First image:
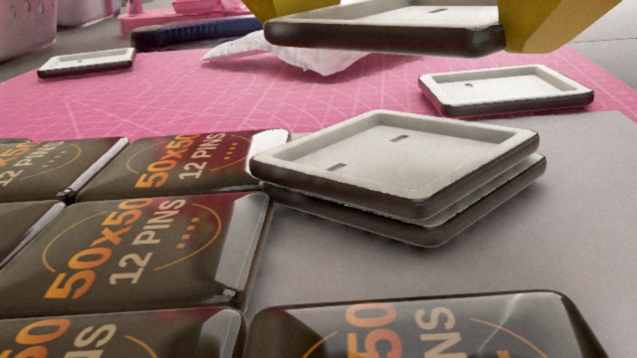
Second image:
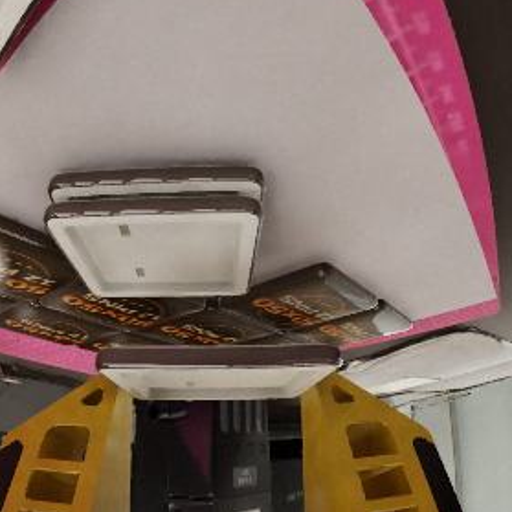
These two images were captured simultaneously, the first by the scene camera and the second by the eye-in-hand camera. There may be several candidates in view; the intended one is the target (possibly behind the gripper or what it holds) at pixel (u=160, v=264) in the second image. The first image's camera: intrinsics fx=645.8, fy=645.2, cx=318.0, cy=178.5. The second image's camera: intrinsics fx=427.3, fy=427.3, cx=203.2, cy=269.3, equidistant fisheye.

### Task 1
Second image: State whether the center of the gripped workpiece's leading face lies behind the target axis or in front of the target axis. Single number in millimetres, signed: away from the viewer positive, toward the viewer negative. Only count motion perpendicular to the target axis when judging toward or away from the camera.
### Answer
2.7
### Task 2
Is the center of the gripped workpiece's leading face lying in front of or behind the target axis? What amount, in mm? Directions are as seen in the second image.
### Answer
2.7 mm behind
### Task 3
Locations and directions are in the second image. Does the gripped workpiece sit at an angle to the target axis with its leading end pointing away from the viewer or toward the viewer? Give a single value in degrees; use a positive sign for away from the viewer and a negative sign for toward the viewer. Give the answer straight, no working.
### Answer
0
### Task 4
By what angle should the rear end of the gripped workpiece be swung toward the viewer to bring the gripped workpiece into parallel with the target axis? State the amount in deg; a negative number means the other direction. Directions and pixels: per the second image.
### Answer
0
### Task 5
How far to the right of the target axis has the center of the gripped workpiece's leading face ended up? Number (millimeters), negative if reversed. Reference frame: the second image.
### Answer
14.8
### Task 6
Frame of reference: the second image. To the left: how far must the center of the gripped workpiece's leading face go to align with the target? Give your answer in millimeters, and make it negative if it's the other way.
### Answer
14.8
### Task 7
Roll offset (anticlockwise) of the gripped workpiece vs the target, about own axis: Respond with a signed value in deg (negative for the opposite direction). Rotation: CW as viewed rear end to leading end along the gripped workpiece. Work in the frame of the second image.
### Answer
0
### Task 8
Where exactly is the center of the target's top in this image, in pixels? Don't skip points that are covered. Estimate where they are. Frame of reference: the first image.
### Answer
(393, 144)
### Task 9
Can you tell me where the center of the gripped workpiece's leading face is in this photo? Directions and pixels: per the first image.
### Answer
(435, 36)
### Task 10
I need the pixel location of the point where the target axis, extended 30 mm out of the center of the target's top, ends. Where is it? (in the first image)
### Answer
(387, 12)
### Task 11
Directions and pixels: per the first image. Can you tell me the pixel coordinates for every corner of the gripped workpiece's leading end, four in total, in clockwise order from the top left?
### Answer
(269, 52), (408, 16), (601, 20), (479, 68)
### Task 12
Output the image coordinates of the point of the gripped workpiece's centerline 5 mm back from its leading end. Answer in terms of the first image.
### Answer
(434, 10)
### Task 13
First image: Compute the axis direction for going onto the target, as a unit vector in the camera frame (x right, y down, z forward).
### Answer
[0.09, 0.93, 0.35]
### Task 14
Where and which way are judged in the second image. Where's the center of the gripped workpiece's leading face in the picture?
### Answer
(217, 363)
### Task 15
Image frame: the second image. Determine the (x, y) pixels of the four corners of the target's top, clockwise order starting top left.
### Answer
(35, 217), (267, 210), (249, 297), (92, 298)
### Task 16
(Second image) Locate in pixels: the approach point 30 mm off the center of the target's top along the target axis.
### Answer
(156, 376)
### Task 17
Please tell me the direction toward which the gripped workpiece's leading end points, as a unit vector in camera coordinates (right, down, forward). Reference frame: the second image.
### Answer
[0.00, -0.91, 0.41]
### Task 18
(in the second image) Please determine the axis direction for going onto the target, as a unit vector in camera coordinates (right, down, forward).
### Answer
[-0.01, -0.91, 0.42]
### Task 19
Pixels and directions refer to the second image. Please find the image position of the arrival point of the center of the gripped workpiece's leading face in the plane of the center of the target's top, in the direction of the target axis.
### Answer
(215, 268)
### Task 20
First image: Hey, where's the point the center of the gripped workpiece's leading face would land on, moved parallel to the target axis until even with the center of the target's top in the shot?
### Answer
(438, 159)
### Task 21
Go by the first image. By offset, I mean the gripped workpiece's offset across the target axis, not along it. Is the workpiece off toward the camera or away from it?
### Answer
toward
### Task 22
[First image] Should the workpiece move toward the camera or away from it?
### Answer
away
